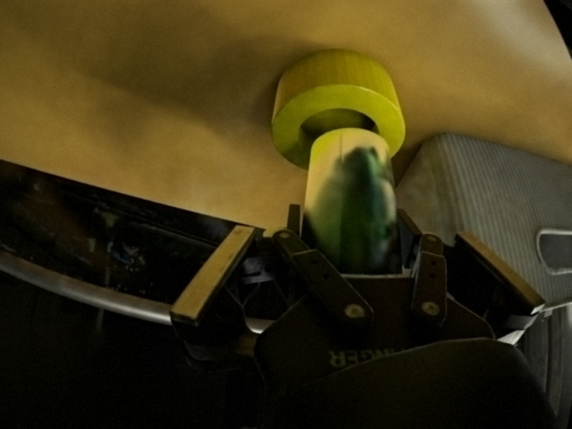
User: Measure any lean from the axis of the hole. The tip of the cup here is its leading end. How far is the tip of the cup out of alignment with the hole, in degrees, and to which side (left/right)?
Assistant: 2 degrees, right
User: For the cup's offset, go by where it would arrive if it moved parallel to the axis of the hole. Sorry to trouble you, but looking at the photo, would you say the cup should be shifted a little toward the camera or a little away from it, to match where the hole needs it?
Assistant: toward
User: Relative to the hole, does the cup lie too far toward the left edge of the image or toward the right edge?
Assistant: It lies too far toward the right edge.
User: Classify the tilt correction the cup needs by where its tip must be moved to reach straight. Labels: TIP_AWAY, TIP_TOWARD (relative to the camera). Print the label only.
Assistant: TIP_AWAY
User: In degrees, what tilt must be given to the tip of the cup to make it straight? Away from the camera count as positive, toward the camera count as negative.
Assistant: +10°
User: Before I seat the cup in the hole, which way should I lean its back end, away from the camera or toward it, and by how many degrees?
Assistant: Toward the camera, by 10 degrees.
